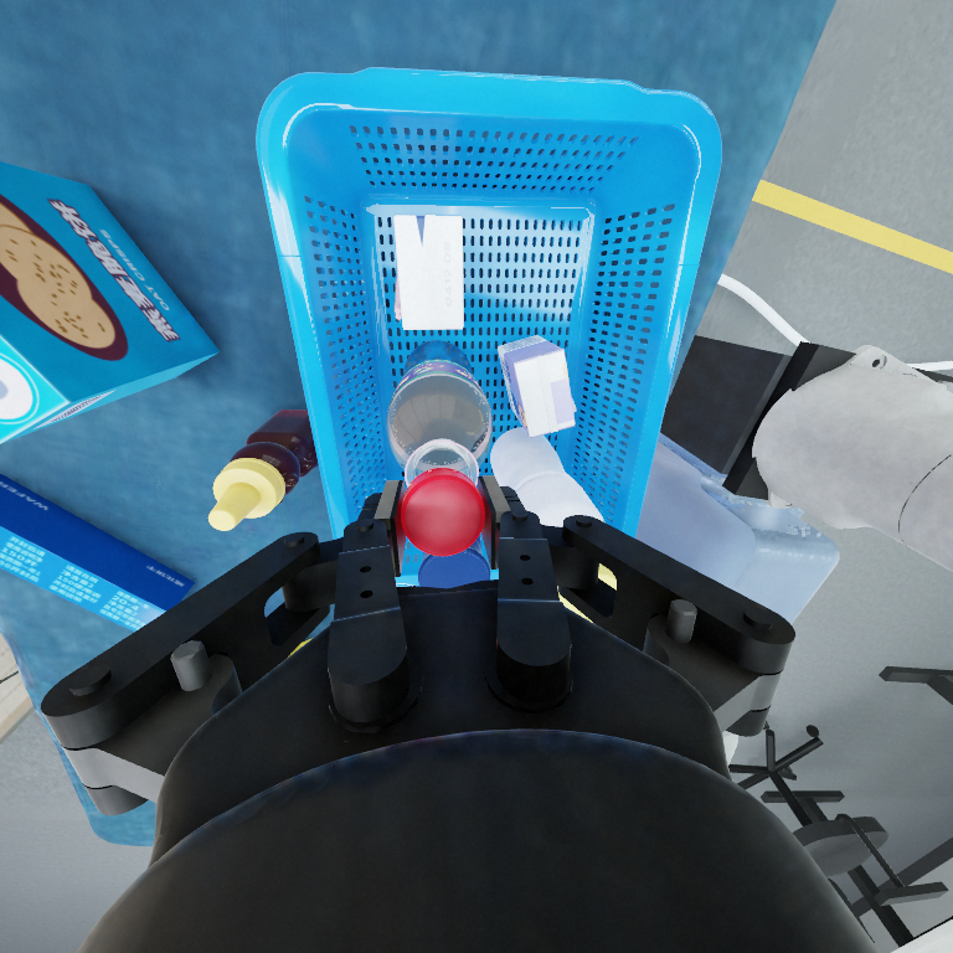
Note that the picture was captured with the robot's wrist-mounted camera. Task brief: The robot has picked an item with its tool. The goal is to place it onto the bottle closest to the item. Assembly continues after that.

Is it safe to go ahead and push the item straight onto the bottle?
No. Swing the item's rear end 17.6 degrees away from the camera, pivoting on its leading end. Move the item 1.2 mm towards the camera. Then push it straight on.

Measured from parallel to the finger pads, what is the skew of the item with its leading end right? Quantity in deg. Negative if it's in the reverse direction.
-0.5
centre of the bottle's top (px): [442, 493]
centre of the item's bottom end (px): [442, 506]
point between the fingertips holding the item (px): [442, 506]
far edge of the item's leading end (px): [444, 543]
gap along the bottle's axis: 7.7 mm
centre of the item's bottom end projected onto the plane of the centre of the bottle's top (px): [442, 496]
